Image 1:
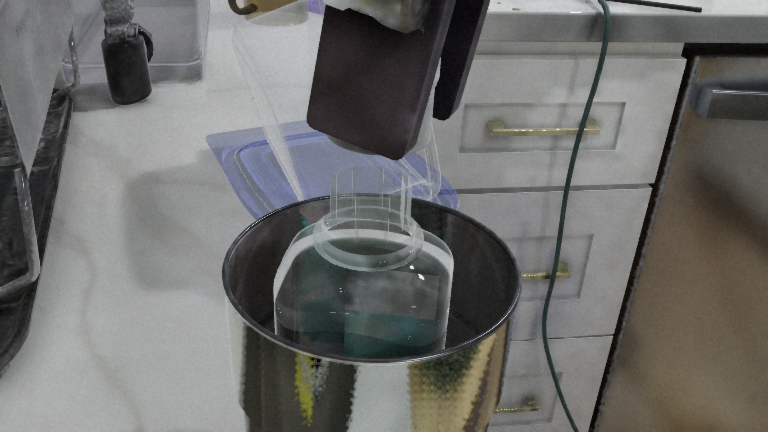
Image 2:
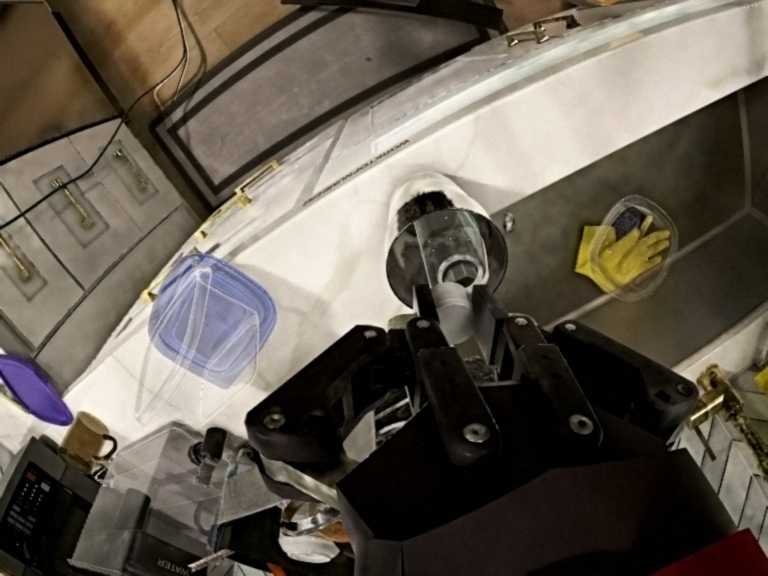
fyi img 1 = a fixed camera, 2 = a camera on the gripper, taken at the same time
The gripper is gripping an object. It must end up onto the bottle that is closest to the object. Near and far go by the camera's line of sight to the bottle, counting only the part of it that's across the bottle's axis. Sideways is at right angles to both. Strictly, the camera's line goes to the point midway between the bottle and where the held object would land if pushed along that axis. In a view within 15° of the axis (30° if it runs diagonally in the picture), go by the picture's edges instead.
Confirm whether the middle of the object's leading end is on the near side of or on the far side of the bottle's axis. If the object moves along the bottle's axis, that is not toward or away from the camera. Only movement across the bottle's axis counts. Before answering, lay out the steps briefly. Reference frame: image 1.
Image 1: leading end at x=378, y=134, bottle at x=370, y=180
Image 2: leading end at x=446, y=301, bottle at x=465, y=289
Let g be the gap along the axis, d the offset away from image 1's camera, and s the offset to the right in image 1
s ≈ 1.2 mm
In image 1 it looks 10.1 mm out along the axis: 0.89 g + 0.45 d = 10.1
In image 2 it looks -11.0 mm across the axis (right is positive): -1.0 d + 0.02 s = -11.0
Solving: g = 5.8 mm, d = 11.0 mm
=> far side
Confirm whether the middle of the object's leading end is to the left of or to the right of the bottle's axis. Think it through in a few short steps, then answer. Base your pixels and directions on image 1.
Leading end at x=378, y=134, bottle at x=370, y=180
Gap along the axis ≈ 5.8 mm
Pushed straight on, it lands at x=377, y=158
Its miss has a component of 5.7 px right
Scale that way ≈ 4.6 px/mm
Offset = 5.7 / 4.6 = 1.2 mm
=> right
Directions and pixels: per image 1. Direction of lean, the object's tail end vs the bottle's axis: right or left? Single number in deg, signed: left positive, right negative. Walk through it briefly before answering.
Leading end at x=378, y=134
10 mm back along its center line: x=381, y=91
If it were straight, that would be at x=379, y=91
The difference has a component of 1.3 px right
At about 4.69 px/mm, that's 1.3 / 4.69 = 0.3 mm
Its tail end leans asin(0.3 / 10) = 2° that way, so its leading end points left
=> -2
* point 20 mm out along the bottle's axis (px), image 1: x=373, y=89
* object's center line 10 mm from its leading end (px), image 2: x=449, y=314
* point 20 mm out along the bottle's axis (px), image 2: x=475, y=313
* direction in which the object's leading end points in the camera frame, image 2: [-0.01, -0.53, 0.85]
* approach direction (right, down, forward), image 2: [-0.03, -0.55, 0.83]
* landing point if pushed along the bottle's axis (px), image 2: x=444, y=295
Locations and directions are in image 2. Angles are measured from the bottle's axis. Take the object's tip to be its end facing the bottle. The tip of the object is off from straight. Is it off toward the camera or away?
away
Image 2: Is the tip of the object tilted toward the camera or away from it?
away
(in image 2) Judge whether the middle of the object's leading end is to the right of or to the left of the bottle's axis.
left
